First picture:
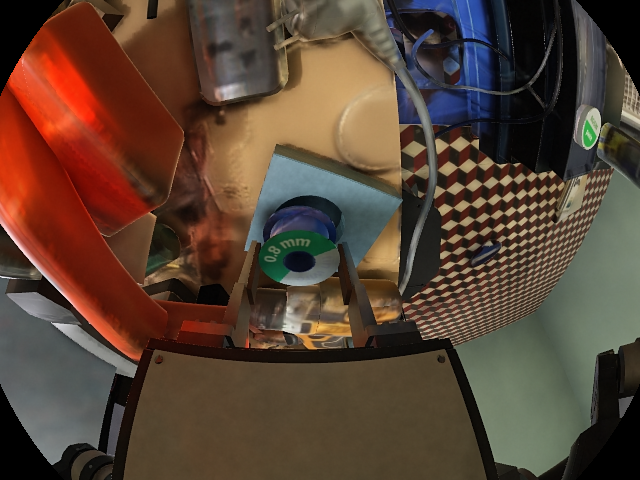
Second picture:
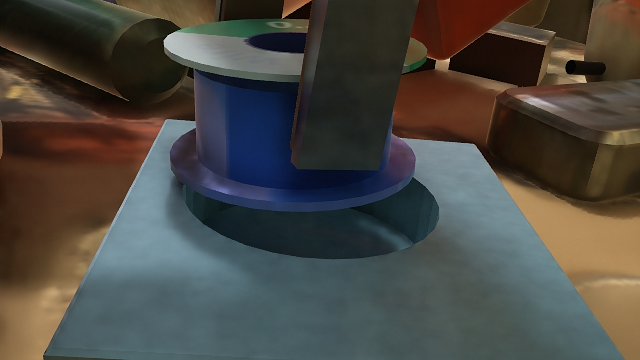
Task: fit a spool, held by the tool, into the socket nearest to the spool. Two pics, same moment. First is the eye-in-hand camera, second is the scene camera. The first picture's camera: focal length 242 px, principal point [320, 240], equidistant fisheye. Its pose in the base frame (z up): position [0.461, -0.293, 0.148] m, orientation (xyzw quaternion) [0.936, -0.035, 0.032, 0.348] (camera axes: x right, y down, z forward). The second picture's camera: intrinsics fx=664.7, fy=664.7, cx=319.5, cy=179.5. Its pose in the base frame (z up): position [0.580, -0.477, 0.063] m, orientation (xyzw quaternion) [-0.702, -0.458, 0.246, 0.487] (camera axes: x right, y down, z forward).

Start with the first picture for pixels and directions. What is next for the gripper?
Tilt the spool's back end 3 deg towards the camera, pivoting on its leading end. Move the spool 7 mm right and 2 mm towards the camera. Then slide it straight in.

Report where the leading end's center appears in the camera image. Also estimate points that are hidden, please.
[299, 235]

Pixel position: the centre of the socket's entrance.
[307, 227]

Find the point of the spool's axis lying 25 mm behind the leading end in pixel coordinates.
[299, 259]

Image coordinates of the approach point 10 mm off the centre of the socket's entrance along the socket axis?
[308, 235]

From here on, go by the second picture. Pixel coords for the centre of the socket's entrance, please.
[312, 192]

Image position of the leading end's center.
[293, 158]

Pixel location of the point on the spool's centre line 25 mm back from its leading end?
[296, 51]

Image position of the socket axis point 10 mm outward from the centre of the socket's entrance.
[316, 152]

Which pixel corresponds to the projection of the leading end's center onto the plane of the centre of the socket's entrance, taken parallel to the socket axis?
[291, 181]

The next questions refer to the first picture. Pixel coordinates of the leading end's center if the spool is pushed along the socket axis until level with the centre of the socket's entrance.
[299, 230]
